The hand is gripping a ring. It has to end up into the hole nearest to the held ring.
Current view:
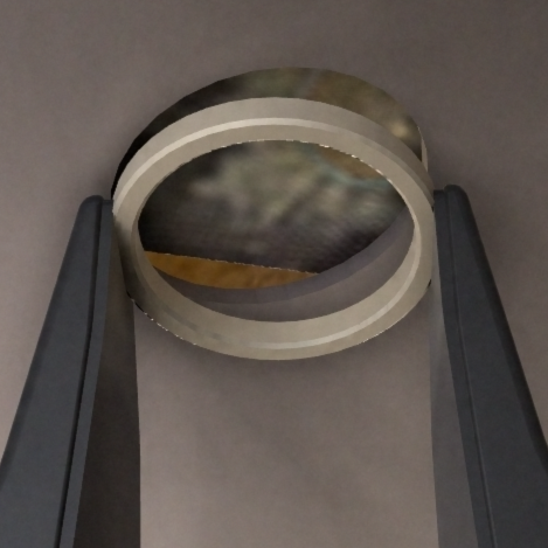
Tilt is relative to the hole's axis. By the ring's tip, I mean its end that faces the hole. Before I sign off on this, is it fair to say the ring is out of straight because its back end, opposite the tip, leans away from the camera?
No
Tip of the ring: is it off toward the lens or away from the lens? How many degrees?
Away from the lens, 4°
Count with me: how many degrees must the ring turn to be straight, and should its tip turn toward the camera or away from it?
4 degrees, toward the camera.
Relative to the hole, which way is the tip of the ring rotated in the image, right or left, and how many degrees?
Right, 10 degrees
